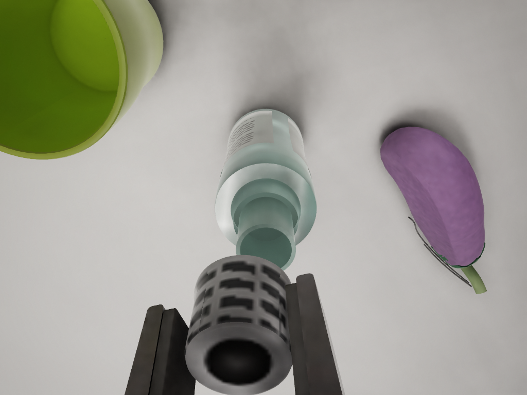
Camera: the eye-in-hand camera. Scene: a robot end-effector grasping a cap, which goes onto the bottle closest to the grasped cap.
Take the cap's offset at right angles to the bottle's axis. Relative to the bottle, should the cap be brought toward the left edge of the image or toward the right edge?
It should be brought toward the right edge.
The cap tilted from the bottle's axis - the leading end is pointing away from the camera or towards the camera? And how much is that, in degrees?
Towards, 5°
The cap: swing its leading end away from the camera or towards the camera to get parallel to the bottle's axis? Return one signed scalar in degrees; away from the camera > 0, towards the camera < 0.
5
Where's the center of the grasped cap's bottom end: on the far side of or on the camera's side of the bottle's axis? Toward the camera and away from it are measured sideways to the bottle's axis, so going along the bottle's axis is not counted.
Camera's side
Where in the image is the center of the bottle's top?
(265, 250)
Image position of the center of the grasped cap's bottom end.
(244, 294)
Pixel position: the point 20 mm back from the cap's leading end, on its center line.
(239, 351)
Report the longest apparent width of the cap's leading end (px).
98 px
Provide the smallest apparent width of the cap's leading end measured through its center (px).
75 px
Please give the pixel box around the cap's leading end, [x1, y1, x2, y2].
[195, 254, 293, 330]
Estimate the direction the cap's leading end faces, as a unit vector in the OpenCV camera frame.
[0.02, -0.49, 0.87]
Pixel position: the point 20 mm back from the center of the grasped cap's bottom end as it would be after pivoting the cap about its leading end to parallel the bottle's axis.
(240, 346)
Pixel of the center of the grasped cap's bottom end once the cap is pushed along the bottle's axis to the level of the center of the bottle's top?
(247, 247)
